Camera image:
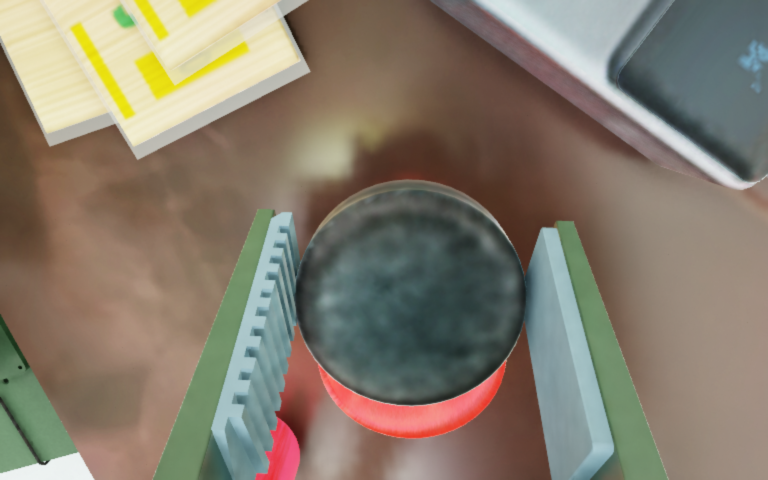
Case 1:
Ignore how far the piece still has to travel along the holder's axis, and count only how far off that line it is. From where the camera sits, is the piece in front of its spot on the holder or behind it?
in front
